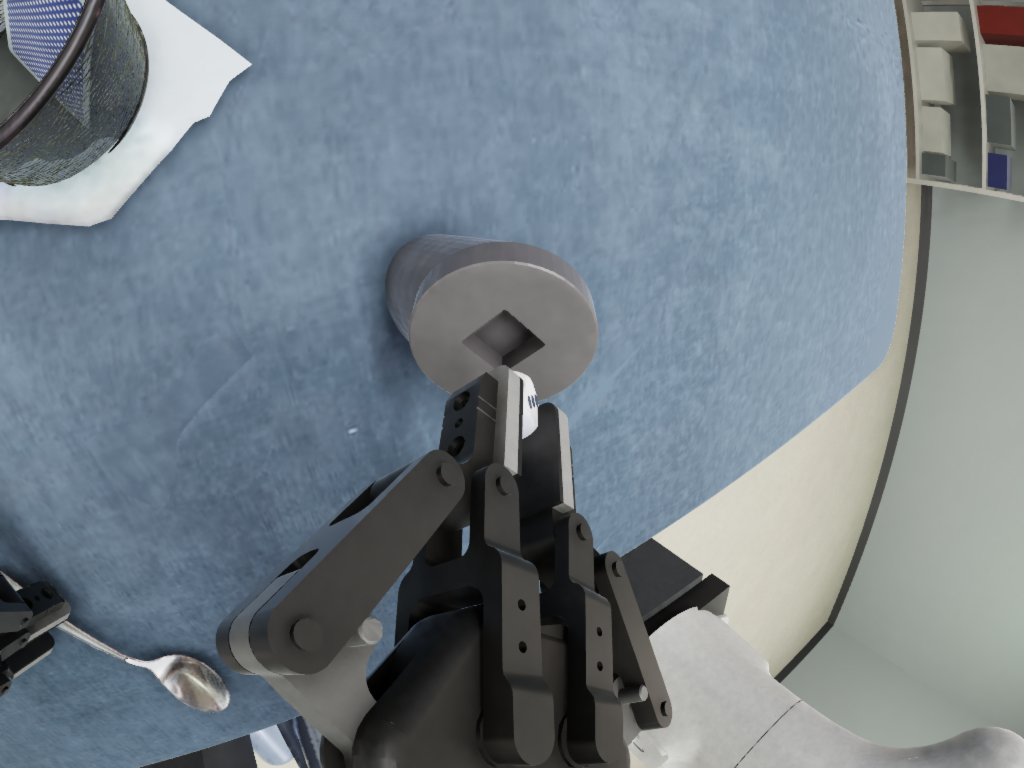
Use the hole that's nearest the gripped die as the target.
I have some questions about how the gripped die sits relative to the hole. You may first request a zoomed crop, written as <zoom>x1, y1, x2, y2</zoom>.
<zoom>430, 230, 630, 430</zoom>
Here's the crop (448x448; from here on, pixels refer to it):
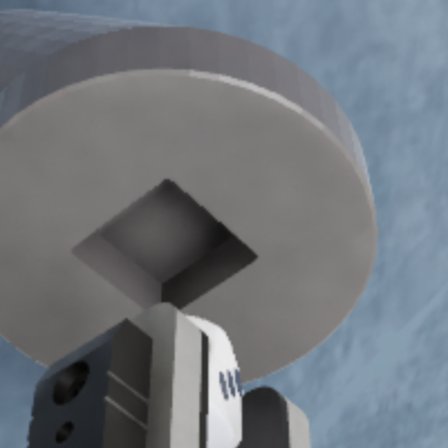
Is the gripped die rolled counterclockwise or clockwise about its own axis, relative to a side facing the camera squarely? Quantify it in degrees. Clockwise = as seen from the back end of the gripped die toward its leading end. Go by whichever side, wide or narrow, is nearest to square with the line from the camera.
19° counterclockwise
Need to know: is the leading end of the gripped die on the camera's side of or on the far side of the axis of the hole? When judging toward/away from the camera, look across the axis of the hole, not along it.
Camera's side
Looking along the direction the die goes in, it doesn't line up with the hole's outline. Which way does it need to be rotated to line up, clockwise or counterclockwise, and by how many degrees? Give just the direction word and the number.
counterclockwise 25
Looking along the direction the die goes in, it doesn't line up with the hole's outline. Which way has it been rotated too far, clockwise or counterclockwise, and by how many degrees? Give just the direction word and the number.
clockwise 25
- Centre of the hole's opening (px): [164, 253]
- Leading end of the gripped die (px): [176, 353]
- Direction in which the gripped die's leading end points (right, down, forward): [0.01, -0.72, 0.70]
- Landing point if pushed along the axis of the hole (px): [176, 242]
